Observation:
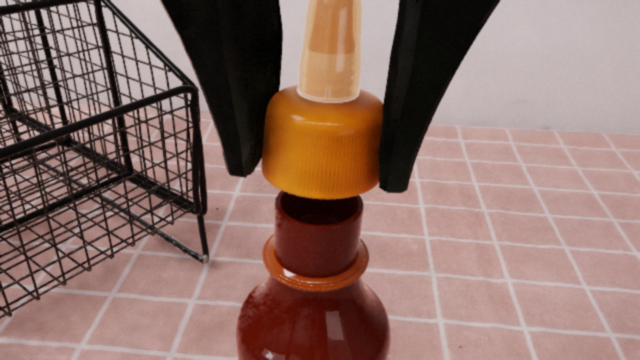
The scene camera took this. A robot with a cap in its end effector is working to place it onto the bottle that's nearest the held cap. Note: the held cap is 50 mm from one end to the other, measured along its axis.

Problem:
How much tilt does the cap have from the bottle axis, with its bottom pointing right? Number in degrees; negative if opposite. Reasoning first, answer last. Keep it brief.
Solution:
Bottom at (321, 170)
30 mm back along its center line: (328, 59)
If it were straight, that would be at (327, 62)
The difference has a component of 1.1 px right
At about 4.16 px/mm, that's 1.1 / 4.16 = 0.3 mm
Its top leans asin(0.3 / 30) = 1° that way, so its bottom points left
=> -1

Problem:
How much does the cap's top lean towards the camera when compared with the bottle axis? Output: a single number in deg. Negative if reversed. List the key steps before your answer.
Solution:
If it were straight, the cap would be seen about 60° from end-on
It's seen about 63° from end-on
Its top leans 63 - 60 = 3° farther from the camera, so its bottom points closer to the camera
=> -3

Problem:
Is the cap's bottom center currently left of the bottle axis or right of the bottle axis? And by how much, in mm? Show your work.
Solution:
Bottom at (321, 170), bottle at (319, 201)
Gap along the axis ≈ 10.0 mm
Pushed straight on, it lands at (320, 201)
Its miss has a component of 1.0 px right
Scale that way ≈ 3.6 px/mm
Offset = 1.0 / 3.6 = 0.3 mm
=> Right, 0.3 mm
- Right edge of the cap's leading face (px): (381, 173)
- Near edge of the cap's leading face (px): (320, 200)
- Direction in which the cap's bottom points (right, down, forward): [-0.05, 0.89, 0.46]
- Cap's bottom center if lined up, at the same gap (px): (320, 170)
